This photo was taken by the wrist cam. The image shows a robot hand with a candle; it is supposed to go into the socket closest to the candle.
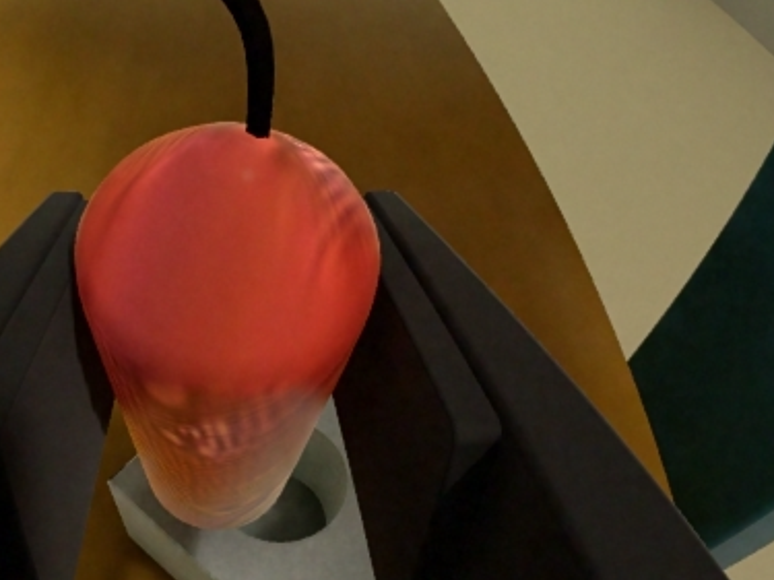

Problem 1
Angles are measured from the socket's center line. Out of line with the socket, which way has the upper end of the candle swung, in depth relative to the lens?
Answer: Toward the lens

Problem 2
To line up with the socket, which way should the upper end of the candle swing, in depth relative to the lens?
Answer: Away from the lens

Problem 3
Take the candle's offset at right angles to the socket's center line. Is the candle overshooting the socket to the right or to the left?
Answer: left

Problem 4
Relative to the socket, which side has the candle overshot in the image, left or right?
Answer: Left
